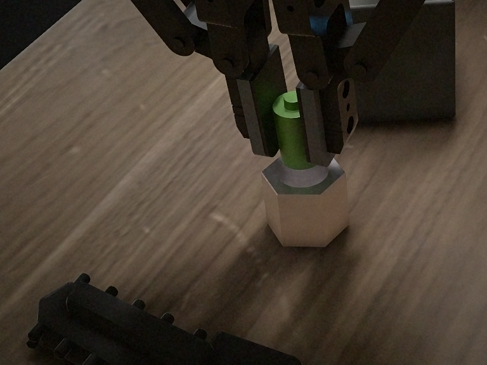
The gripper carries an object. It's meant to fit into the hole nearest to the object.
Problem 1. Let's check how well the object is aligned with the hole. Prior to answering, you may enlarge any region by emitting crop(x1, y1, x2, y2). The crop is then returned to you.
crop(230, 70, 370, 210)
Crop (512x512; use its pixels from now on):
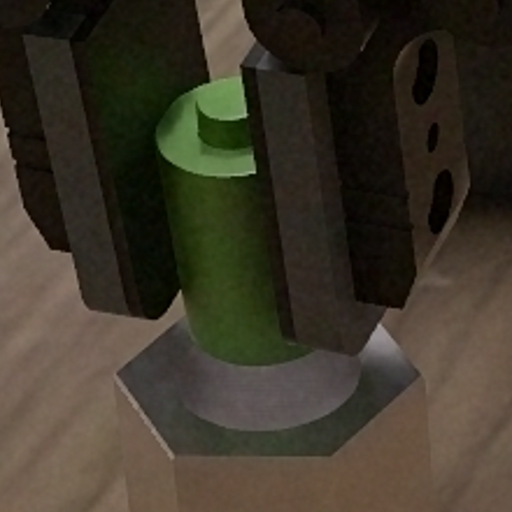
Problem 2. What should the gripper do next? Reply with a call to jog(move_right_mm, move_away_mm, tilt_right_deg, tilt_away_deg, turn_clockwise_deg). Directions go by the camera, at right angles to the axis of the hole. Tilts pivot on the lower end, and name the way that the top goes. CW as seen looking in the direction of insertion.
jog(-0.4, -4.6, 3, 3, 0)
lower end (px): (266, 316)
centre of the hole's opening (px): (267, 373)
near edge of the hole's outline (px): (273, 430)
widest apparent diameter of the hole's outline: 187 px
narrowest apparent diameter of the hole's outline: 111 px
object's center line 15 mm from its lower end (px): (248, 201)
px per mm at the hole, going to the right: 9.9
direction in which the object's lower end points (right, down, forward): [0.15, 0.75, 0.64]
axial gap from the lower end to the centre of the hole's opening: 3.9 mm
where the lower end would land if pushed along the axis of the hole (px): (269, 347)
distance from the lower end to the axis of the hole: 4.6 mm
